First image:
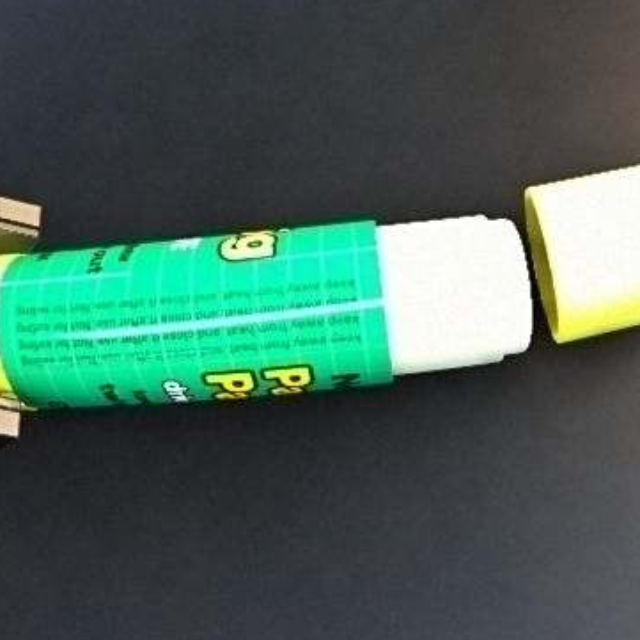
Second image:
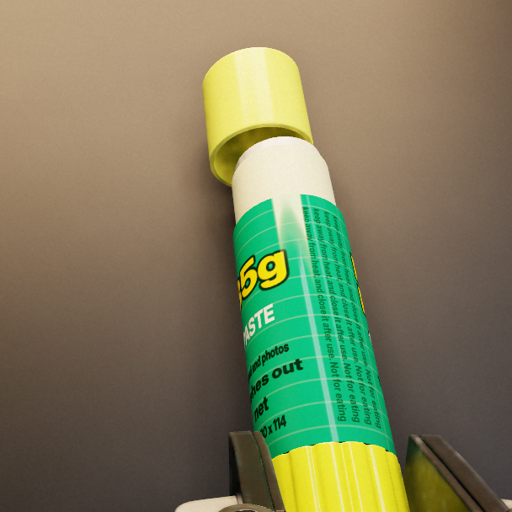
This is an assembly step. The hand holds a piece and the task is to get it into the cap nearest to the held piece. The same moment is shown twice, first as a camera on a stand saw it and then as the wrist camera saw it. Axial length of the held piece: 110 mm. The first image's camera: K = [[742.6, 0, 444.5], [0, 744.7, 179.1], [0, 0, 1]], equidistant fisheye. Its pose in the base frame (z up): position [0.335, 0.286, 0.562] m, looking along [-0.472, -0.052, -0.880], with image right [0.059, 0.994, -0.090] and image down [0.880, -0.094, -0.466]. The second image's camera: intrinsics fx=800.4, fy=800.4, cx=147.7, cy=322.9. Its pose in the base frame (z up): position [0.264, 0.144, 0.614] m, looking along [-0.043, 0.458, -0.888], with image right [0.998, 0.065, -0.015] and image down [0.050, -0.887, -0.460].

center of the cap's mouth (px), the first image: (541, 266)
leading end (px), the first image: (516, 285)
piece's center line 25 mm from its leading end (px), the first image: (381, 301)
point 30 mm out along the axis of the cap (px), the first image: (387, 297)
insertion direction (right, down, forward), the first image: [0.98, -0.20, 0.00]
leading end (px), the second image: (277, 168)
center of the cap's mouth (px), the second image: (261, 159)
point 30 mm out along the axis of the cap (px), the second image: (274, 246)
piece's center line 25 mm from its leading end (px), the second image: (288, 234)
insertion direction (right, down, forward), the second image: [-0.05, -0.89, 0.46]
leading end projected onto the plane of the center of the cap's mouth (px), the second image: (275, 152)
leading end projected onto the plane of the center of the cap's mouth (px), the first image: (546, 279)

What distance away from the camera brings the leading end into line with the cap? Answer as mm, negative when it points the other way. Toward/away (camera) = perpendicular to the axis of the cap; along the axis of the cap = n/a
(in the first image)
+3.7

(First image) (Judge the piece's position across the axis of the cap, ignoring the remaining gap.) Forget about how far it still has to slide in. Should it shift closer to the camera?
No

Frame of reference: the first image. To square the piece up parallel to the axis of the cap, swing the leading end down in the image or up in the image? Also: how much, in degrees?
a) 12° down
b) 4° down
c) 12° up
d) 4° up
d

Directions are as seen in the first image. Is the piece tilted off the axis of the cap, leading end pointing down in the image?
yes

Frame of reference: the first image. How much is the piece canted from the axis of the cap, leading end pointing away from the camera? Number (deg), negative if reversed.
+7

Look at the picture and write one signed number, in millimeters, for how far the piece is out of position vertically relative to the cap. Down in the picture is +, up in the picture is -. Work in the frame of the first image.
+2.5 mm
